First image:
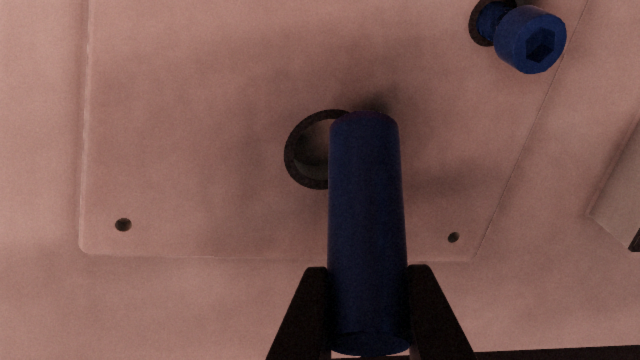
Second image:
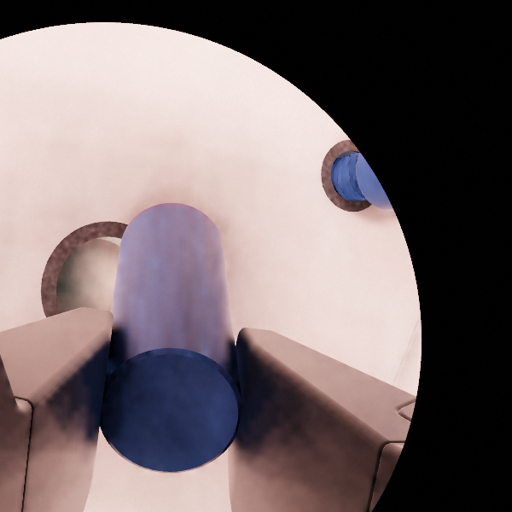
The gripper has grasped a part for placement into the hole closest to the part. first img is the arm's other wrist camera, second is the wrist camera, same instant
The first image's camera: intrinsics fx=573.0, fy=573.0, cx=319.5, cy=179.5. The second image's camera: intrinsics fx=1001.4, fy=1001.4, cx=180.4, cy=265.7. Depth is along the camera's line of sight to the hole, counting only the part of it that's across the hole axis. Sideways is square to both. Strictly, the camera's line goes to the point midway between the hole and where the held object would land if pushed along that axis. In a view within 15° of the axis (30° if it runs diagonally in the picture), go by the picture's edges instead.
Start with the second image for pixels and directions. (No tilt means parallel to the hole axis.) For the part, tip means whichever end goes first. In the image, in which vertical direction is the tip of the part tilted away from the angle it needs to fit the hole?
Up
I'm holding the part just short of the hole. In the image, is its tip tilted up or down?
Up
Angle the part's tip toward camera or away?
toward
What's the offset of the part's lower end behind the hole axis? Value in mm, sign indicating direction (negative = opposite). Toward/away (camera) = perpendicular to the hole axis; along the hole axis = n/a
8.1
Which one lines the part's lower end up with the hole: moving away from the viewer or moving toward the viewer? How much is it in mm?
toward, 8.1 mm
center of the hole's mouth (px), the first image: (328,151)
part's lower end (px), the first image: (363,130)
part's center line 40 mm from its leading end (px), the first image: (368,298)
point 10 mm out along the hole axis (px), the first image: (340,171)
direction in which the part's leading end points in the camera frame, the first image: [0.02, -0.85, 0.52]
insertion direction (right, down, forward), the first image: [-0.27, -0.51, 0.82]
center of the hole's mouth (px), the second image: (108,290)
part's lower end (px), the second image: (171,250)
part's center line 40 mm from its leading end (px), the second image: (171,374)
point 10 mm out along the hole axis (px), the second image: (130,291)
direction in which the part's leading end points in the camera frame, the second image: [-0.01, -0.38, 0.92]
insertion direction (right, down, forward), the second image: [-0.38, 0.01, 0.92]
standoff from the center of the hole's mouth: 6.6 mm
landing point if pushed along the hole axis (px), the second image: (156,251)
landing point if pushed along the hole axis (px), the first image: (354,118)
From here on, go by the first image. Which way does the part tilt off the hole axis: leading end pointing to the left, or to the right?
right
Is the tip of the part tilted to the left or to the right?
The tip is tilted to the right.
